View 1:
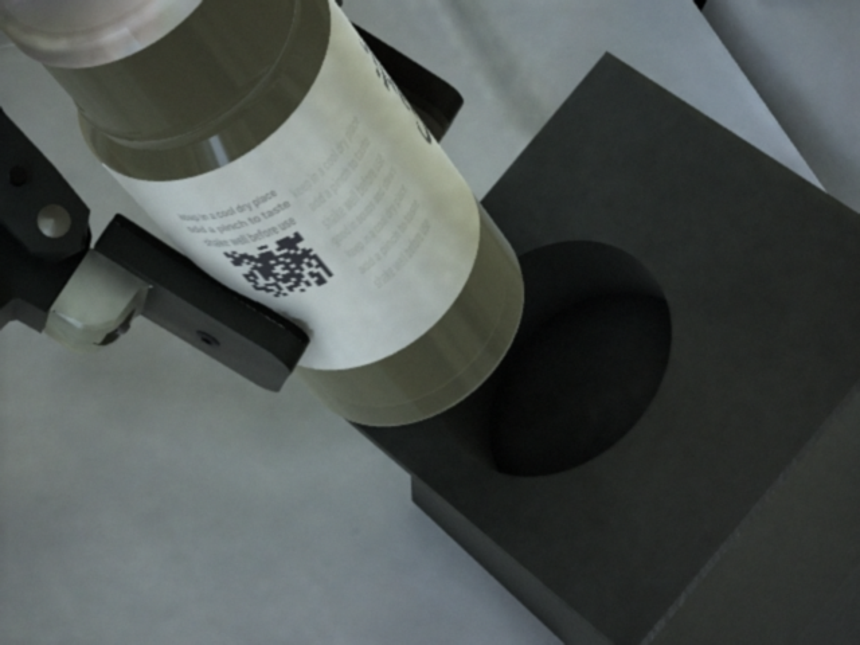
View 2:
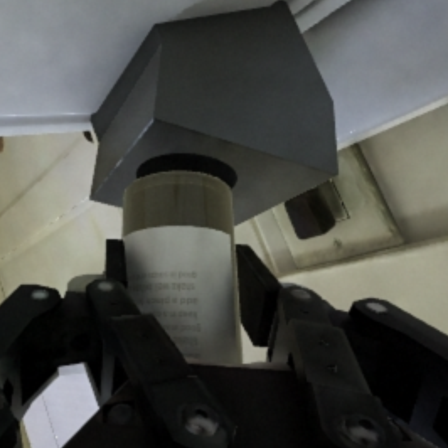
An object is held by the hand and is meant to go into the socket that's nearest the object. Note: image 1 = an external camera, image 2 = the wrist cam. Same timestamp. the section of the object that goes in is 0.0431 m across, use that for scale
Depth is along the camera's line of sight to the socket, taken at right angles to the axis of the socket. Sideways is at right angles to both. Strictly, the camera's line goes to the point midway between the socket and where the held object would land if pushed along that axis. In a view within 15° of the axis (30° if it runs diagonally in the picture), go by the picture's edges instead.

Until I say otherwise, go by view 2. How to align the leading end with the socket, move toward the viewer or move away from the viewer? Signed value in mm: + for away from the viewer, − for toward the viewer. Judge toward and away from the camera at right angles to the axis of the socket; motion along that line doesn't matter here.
18.8

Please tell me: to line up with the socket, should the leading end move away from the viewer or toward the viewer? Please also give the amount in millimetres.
away, 18.8 mm

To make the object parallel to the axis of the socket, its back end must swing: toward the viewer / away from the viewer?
toward

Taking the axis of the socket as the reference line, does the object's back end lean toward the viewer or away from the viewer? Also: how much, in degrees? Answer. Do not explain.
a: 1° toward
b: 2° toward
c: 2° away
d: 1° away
c

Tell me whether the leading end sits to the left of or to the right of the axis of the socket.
left

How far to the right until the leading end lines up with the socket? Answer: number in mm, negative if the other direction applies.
3.5

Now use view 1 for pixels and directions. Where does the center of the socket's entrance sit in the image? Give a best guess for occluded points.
(551, 356)

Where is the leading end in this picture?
(414, 323)

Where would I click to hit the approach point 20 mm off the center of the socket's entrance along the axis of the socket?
(501, 307)

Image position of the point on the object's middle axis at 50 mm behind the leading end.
(287, 167)

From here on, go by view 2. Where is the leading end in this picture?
(176, 191)

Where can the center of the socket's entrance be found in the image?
(185, 178)

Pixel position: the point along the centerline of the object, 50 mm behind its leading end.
(178, 316)

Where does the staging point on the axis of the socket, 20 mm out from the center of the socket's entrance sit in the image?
(182, 218)

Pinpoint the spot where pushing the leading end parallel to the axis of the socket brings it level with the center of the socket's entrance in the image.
(178, 157)

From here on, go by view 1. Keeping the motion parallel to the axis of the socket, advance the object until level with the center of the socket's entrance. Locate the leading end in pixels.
(456, 361)

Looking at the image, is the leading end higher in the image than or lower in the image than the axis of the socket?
lower
